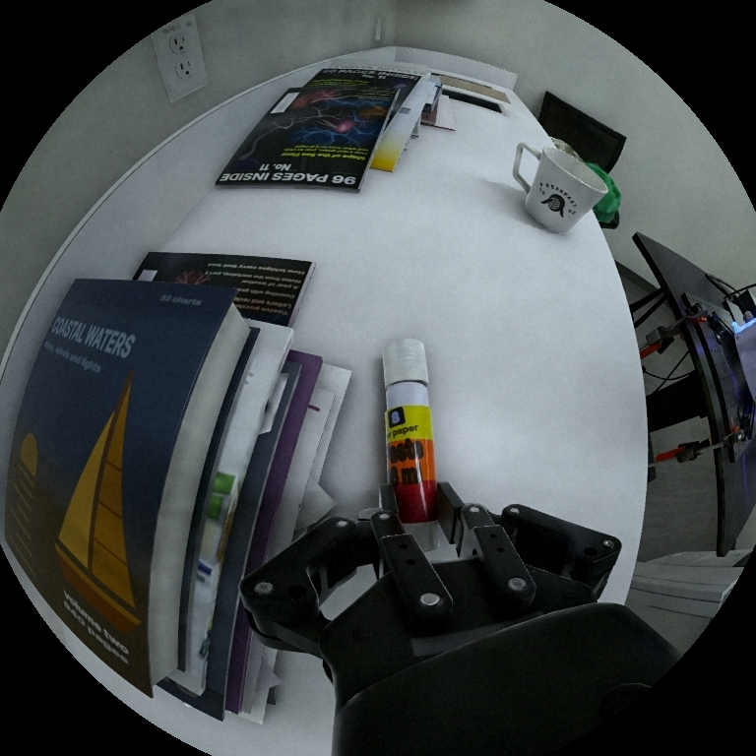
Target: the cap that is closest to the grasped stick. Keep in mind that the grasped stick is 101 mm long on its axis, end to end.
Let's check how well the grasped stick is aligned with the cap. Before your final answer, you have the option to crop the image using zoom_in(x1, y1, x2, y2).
zoom_in(290, 330, 530, 570)
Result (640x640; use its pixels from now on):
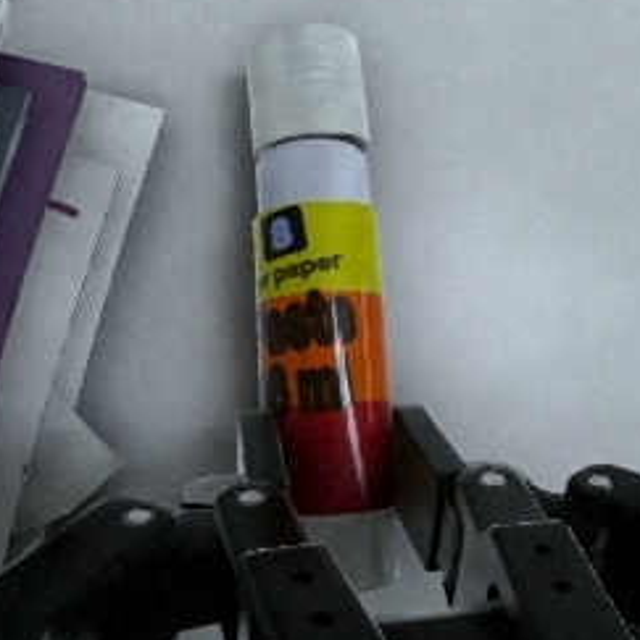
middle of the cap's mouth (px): (312,152)
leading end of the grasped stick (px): (310,156)
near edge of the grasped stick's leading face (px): (309,137)
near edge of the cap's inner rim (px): (310,135)
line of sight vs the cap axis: 73°
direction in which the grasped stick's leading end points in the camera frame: [-0.03, -0.92, 0.39]
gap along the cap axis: 1.3 mm
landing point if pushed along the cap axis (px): (310,150)
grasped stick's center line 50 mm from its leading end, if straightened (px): (328,361)

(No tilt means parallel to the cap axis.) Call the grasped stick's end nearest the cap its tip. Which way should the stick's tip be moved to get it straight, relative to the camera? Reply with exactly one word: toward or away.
toward

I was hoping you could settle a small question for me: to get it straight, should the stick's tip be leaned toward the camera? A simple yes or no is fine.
Yes

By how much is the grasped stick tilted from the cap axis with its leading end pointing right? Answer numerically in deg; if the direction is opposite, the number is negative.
1

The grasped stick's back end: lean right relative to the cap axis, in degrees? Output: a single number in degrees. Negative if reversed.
-1
